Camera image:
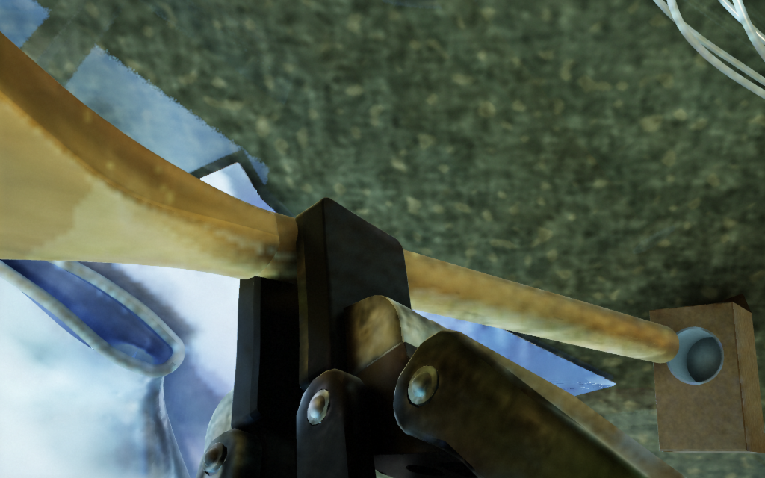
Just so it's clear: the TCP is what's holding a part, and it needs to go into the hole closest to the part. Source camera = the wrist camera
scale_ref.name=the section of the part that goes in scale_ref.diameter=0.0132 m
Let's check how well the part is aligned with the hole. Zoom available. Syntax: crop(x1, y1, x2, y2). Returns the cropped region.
crop(565, 270, 765, 470)
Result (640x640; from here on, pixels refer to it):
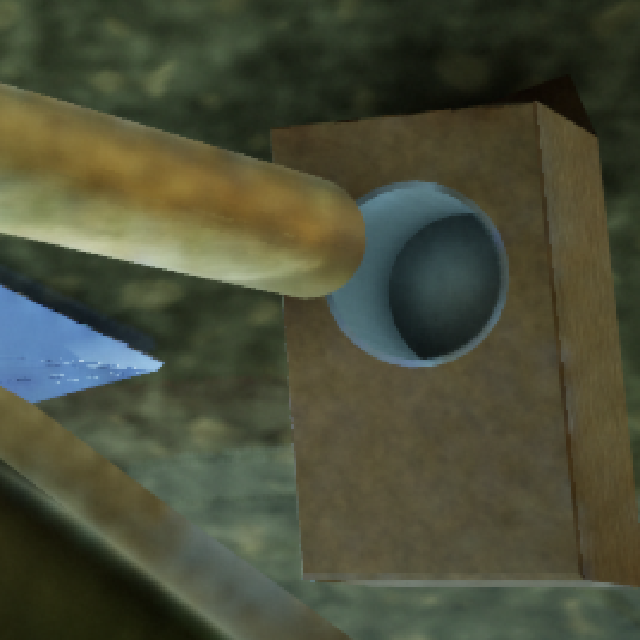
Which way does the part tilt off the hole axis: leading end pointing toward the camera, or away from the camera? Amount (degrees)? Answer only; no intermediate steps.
toward, 1.4°
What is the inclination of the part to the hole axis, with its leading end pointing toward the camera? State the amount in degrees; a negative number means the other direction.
1.4
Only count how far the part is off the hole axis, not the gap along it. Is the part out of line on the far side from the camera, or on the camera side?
On the far side from the camera, 8 mm.
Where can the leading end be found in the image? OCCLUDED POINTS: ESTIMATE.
(311, 238)
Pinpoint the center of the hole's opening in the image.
(413, 273)
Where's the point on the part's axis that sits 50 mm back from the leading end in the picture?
(105, 180)
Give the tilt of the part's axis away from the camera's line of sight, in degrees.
22.2°
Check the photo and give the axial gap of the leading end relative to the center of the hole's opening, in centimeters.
1.1 cm
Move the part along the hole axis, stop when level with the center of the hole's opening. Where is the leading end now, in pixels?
(346, 251)
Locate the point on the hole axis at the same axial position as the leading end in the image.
(379, 260)
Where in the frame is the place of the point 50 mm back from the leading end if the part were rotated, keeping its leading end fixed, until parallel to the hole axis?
(122, 167)
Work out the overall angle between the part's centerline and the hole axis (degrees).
2.4°
